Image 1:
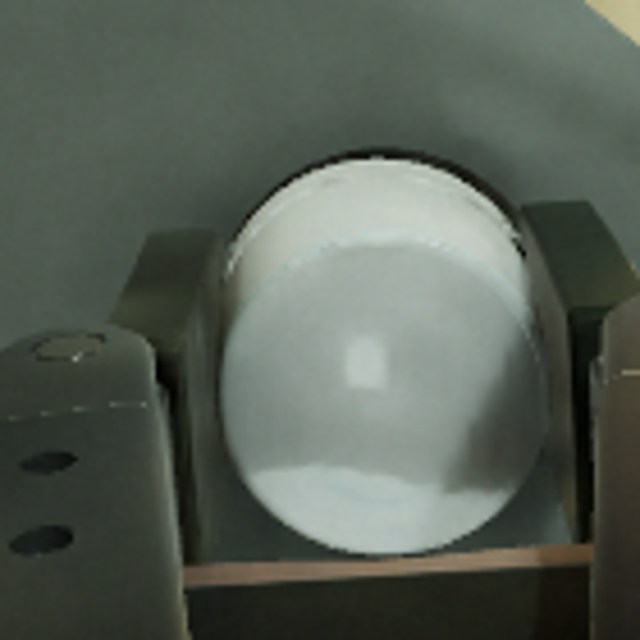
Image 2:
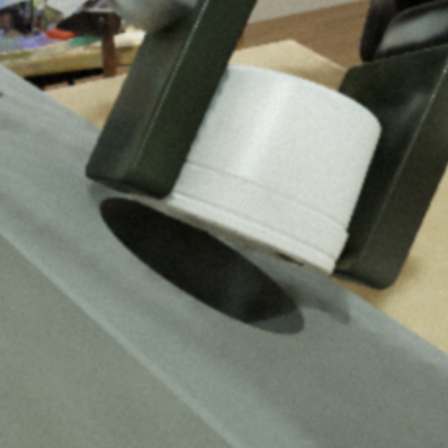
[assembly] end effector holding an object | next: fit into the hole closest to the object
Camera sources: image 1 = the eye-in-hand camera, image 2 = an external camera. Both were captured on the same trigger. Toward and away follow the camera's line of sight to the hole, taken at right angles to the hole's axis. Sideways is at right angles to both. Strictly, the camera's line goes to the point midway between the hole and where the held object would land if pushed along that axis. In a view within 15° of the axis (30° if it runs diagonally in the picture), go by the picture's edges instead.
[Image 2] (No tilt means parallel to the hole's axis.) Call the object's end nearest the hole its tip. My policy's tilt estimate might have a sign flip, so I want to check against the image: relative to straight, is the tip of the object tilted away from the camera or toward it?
The tip is tilted toward the camera.

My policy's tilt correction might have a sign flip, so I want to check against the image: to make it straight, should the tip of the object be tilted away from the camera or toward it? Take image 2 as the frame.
The tip should be tilted away from the camera.

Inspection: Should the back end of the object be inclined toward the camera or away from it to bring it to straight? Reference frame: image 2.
The back end should be inclined 16° toward the camera.

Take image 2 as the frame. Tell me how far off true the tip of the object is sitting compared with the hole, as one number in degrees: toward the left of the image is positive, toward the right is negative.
-10°

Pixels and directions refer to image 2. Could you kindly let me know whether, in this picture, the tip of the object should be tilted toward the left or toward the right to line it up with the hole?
The tip should be tilted toward the left.

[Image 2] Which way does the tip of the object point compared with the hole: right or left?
Right
